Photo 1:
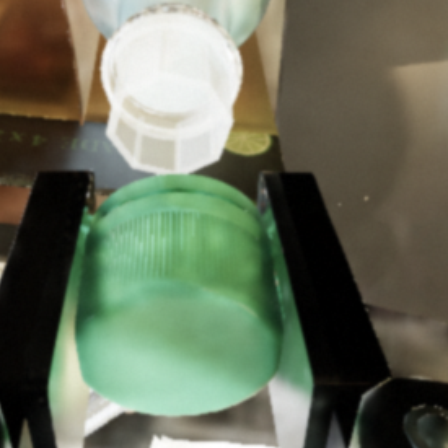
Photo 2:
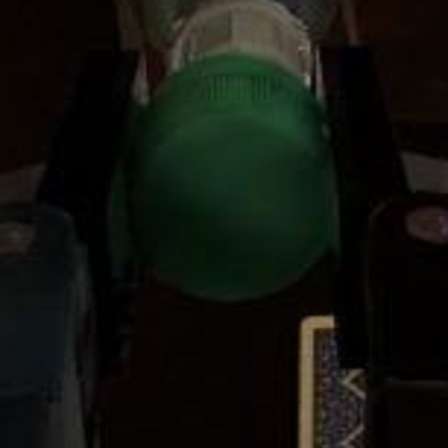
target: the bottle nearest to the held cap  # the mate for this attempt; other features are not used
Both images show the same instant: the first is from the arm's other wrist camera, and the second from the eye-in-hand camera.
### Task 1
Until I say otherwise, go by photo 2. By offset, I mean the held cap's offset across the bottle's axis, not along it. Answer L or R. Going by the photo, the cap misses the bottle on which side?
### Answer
L

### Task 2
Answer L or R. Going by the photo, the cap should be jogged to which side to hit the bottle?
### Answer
R

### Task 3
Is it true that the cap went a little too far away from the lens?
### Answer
No

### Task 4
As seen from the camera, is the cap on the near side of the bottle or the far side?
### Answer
near
